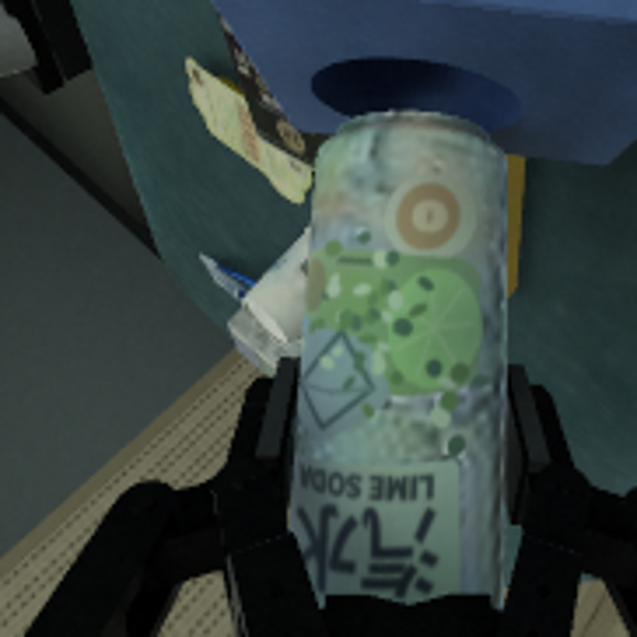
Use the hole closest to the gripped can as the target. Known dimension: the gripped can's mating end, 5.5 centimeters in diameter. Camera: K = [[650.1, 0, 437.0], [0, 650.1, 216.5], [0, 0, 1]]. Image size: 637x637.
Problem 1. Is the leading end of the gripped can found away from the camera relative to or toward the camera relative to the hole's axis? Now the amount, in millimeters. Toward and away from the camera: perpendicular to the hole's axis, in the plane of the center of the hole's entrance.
Hard to tell from this view: probably between 9.0 mm away and 21.0 mm away. A closer look or another angle would help.
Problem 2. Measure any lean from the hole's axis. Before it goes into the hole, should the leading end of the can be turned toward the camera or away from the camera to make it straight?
toward
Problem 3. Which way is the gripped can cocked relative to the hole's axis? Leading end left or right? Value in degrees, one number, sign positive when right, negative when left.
-4
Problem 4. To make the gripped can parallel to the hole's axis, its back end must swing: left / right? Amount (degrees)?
Left, 4°
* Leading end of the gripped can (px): (413, 136)
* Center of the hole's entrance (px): (416, 102)
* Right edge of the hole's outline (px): (520, 116)
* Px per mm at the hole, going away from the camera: 1.3
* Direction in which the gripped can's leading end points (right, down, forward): [0.03, -0.98, 0.21]
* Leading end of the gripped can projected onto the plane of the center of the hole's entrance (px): (415, 122)
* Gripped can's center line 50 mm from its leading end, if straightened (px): (392, 308)
